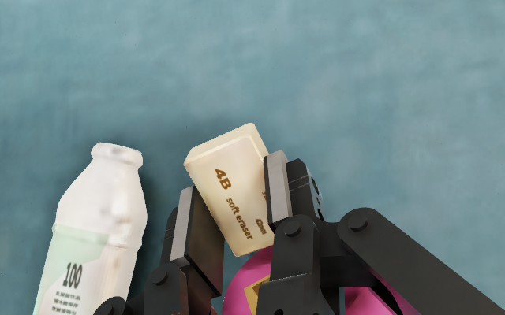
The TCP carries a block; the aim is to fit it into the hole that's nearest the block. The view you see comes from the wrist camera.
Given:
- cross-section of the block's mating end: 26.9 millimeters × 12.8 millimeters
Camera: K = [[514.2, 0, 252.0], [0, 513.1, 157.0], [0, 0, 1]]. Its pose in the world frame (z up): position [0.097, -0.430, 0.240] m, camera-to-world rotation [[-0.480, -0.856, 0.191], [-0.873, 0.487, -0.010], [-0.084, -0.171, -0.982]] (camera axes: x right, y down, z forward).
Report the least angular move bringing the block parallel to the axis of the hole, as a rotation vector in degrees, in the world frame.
[-1, -5, 1]
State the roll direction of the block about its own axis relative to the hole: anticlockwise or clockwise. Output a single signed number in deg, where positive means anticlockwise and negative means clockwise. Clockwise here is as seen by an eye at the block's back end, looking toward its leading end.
-16
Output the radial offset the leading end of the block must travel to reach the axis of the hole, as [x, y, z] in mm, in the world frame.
[-11.2, -0.7, 16.6]
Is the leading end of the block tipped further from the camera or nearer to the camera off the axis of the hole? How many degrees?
5 degrees nearer
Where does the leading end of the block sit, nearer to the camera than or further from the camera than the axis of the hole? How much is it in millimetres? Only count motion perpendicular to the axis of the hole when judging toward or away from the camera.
20.0 mm further
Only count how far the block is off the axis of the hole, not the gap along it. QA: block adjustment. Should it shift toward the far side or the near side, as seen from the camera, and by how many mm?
Near side, 20.0 mm
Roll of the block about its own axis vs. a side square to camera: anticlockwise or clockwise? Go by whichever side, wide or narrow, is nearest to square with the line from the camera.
clockwise
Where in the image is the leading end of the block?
[269, 239]
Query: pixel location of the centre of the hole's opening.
[292, 279]
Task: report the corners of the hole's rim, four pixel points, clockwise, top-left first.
[251, 287], [321, 248], [335, 270], [260, 312]
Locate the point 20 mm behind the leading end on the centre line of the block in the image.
[246, 196]
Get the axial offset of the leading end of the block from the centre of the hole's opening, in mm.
6.2
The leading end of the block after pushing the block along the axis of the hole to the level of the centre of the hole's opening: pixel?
[276, 251]
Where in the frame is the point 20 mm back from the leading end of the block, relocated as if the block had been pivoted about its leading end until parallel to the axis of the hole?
[245, 198]
